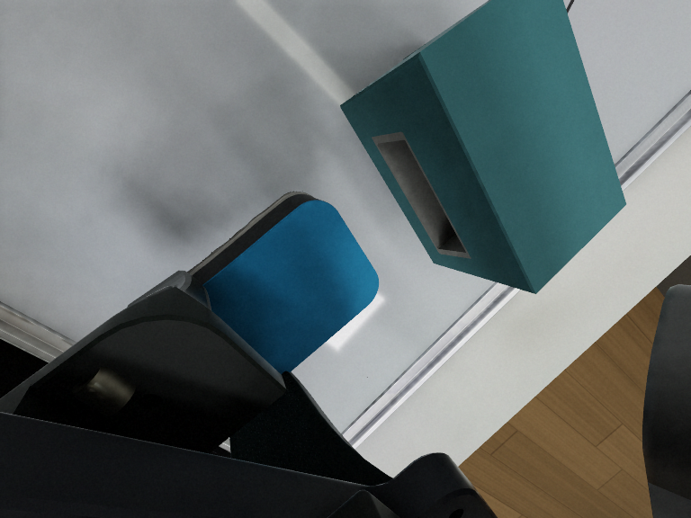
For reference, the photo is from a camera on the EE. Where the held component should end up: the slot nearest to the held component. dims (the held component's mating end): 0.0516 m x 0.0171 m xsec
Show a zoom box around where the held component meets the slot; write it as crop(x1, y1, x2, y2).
crop(170, 60, 540, 430)
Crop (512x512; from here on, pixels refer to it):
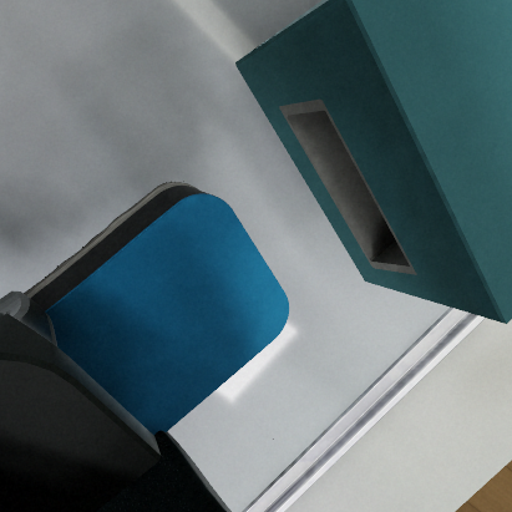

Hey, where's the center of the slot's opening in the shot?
(349, 193)

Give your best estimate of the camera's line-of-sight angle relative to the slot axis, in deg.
64

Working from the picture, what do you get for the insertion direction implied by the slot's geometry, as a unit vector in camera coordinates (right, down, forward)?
[0.76, -0.63, 0.19]

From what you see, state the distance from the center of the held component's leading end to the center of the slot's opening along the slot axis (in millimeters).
33.5

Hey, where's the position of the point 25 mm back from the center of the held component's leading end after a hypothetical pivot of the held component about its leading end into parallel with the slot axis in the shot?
(176, 302)

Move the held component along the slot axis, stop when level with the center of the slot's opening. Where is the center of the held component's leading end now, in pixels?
(336, 172)

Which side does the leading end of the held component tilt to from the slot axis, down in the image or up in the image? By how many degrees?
0 degrees

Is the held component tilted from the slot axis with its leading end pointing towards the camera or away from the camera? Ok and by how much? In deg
1 degree towards

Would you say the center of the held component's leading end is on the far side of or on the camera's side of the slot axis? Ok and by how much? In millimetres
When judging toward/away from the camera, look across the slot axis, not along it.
2.1 mm to the camera's side

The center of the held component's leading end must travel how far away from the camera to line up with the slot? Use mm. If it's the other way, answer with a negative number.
2.1

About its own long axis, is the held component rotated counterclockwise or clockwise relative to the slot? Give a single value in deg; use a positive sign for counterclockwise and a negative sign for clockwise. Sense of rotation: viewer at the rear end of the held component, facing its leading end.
-10

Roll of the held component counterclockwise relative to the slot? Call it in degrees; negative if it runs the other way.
-10

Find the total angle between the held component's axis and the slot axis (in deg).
1
